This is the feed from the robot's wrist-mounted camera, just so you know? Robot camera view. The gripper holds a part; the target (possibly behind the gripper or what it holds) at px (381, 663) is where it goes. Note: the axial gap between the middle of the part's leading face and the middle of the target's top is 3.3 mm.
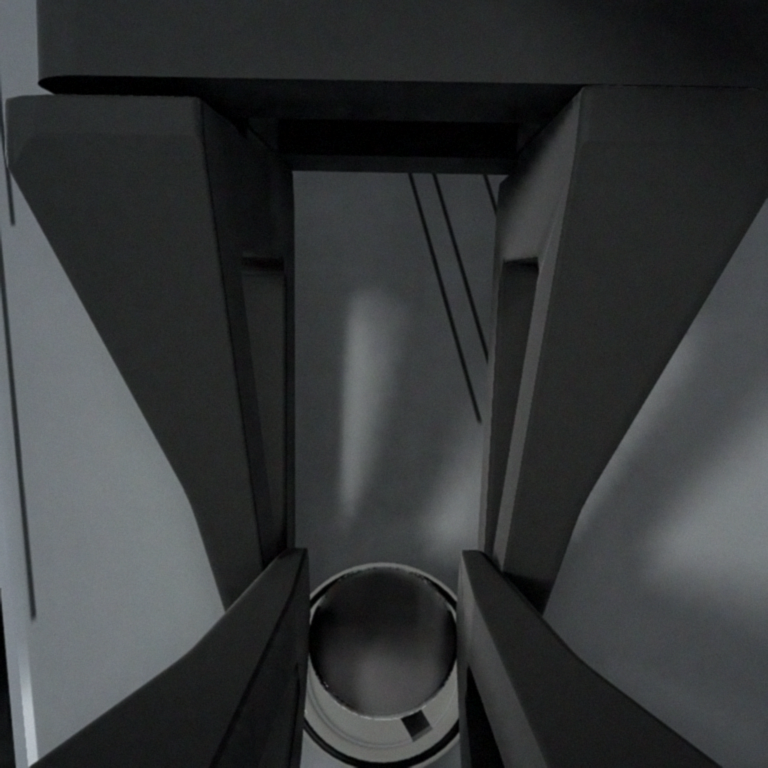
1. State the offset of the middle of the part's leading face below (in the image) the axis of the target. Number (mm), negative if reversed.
-2.8

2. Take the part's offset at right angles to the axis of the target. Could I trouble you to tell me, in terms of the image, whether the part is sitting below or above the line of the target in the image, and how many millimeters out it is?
Above, 2.8 mm

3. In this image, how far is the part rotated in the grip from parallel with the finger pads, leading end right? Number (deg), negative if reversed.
0

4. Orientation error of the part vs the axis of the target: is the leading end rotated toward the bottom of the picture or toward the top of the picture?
down

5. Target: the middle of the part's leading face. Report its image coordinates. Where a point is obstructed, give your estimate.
(383, 641)

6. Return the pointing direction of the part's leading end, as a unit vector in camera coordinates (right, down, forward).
[-0.01, 0.41, 0.91]

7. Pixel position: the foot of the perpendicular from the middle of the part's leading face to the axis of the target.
(381, 663)

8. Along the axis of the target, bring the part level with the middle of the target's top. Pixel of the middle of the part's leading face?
(383, 643)

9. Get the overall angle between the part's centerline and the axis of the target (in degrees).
5

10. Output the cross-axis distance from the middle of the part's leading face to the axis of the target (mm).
2.8
